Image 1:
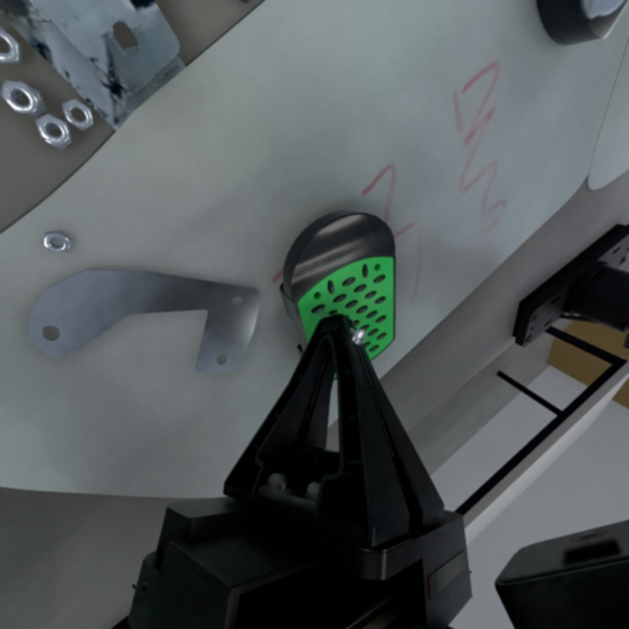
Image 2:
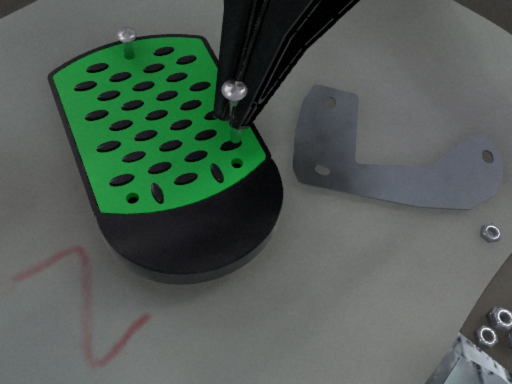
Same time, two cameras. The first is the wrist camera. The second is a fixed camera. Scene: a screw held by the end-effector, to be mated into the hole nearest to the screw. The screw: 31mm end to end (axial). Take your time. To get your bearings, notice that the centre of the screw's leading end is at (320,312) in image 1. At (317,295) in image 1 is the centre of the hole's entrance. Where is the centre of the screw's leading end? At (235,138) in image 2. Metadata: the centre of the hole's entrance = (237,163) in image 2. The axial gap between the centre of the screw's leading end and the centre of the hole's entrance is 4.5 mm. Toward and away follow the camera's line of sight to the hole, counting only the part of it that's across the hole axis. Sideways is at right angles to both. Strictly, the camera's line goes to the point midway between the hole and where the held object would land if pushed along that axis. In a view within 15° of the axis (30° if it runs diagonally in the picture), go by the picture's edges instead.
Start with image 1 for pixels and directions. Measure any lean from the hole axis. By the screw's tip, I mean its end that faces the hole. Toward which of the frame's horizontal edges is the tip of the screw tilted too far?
Toward the bottom edge
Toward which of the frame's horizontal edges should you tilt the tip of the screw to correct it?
Toward the top edge
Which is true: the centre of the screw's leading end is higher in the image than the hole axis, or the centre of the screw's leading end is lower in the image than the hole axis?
Lower
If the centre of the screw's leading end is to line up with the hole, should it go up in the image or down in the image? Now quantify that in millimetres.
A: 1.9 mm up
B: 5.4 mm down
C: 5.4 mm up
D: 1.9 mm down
C
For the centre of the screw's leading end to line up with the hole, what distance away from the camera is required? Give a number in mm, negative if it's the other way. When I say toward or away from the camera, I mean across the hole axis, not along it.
-5.2
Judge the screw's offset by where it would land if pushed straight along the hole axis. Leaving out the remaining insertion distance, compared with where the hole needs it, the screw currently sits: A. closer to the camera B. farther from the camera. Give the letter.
B
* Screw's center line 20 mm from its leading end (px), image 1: (344,328)
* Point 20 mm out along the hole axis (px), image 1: (338,314)
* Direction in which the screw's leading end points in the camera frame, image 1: [-0.55, -0.37, 0.74]
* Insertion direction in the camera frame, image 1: [-0.48, -0.48, 0.74]
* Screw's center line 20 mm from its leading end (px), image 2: (235,107)
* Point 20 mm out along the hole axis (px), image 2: (240,128)
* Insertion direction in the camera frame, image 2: [-0.09, 0.51, 0.86]
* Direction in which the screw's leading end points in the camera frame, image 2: [-0.03, 0.41, 0.91]
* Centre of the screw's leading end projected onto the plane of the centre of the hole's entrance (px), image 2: (235,146)
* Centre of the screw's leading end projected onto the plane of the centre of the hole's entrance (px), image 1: (315,308)
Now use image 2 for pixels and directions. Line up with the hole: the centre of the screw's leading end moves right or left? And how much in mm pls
1.4 mm right
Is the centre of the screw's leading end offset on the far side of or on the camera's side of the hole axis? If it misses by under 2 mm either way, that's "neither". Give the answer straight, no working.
Far side
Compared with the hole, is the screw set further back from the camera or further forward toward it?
Further back
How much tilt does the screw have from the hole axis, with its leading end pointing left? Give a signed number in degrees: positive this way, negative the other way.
-3.4
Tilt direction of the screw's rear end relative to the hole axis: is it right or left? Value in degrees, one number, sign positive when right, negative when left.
-3.4
